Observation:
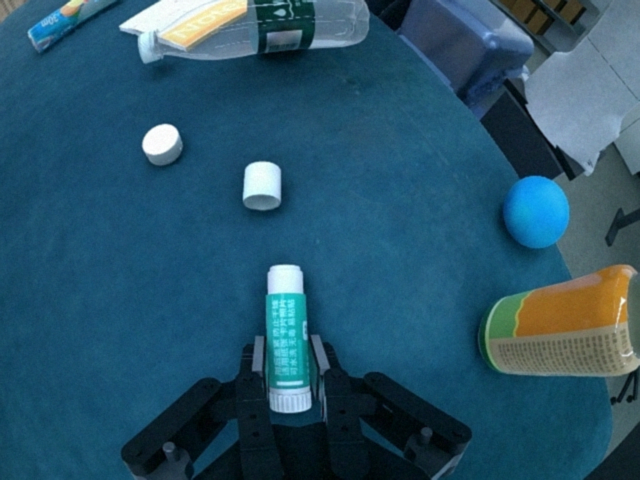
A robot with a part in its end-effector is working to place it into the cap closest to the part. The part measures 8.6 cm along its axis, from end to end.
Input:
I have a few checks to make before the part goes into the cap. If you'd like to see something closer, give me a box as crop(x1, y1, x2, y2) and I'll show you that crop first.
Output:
crop(130, 160, 410, 440)
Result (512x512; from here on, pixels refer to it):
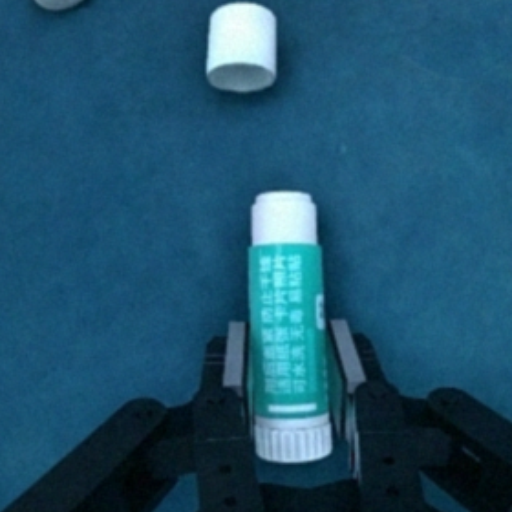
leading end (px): [283, 197]
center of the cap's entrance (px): [240, 78]
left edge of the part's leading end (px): [255, 197]
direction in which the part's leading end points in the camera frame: [-0.05, -0.95, 0.30]
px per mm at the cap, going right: 2.7
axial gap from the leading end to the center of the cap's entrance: 43.9 mm
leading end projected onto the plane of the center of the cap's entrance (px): [282, 78]
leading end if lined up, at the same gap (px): [238, 197]
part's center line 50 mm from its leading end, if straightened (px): [288, 347]
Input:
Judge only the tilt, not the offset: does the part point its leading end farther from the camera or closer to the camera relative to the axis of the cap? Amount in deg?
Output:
closer, 0.4°
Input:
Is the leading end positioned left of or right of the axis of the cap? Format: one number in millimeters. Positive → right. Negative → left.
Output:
15.0
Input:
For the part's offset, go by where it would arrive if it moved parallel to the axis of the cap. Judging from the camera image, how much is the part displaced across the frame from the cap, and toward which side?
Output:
15.0 mm toward the right
